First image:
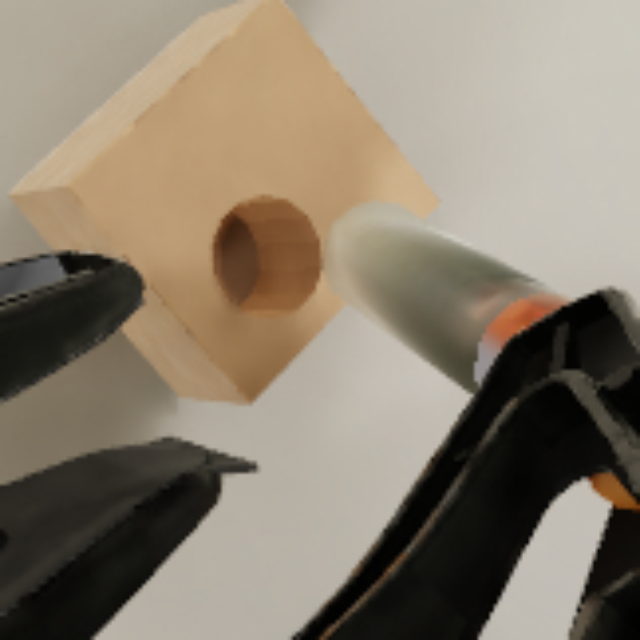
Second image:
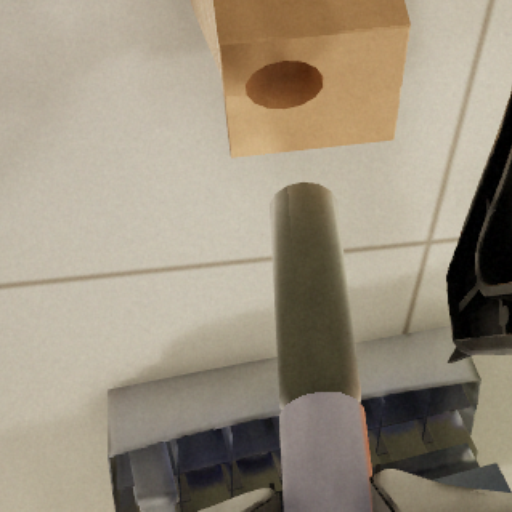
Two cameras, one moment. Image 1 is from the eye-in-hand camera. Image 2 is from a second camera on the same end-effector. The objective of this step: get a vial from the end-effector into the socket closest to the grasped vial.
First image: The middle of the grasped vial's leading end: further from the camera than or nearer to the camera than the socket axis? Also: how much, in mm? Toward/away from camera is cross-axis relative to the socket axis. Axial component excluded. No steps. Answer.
0.2 mm nearer
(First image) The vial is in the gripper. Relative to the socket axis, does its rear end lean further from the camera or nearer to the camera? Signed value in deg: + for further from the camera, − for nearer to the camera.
-10
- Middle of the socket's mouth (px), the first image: (267, 257)
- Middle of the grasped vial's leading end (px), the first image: (372, 253)
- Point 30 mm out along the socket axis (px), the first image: (365, 250)
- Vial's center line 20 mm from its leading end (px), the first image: (425, 288)
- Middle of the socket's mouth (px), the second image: (284, 85)
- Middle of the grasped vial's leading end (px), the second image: (303, 204)
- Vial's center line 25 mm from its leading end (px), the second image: (311, 292)
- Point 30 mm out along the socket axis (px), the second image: (302, 196)
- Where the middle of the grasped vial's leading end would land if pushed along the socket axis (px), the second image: (283, 84)
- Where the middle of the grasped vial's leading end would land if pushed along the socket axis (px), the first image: (266, 260)
